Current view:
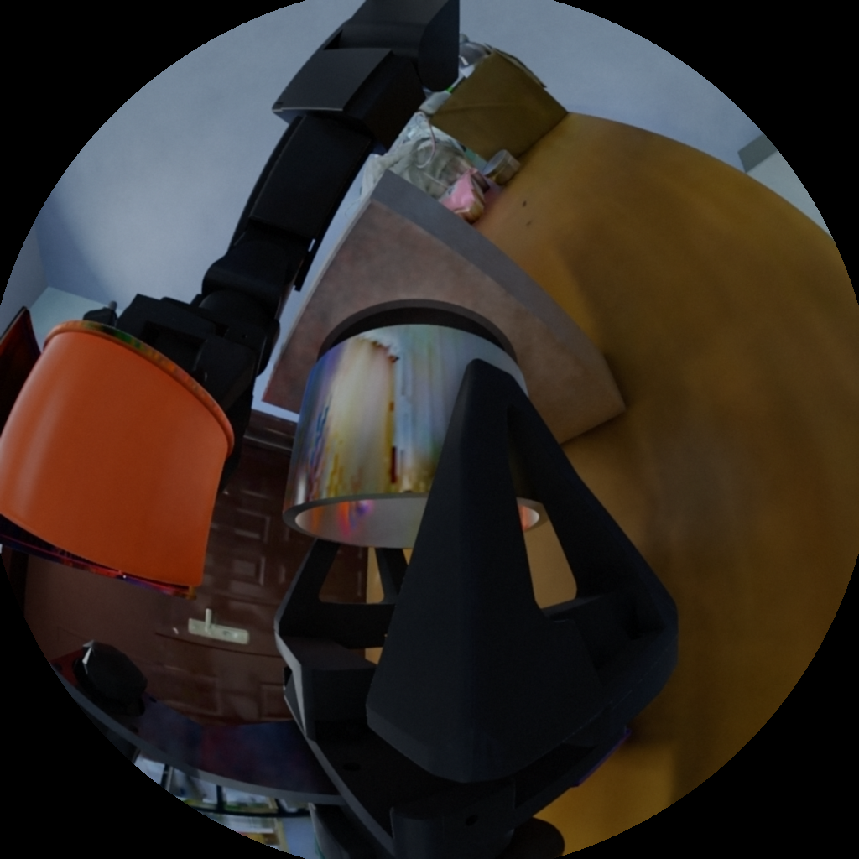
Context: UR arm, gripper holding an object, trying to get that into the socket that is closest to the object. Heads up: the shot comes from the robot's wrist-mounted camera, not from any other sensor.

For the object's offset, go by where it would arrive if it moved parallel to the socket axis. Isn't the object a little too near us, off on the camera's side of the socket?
Yes
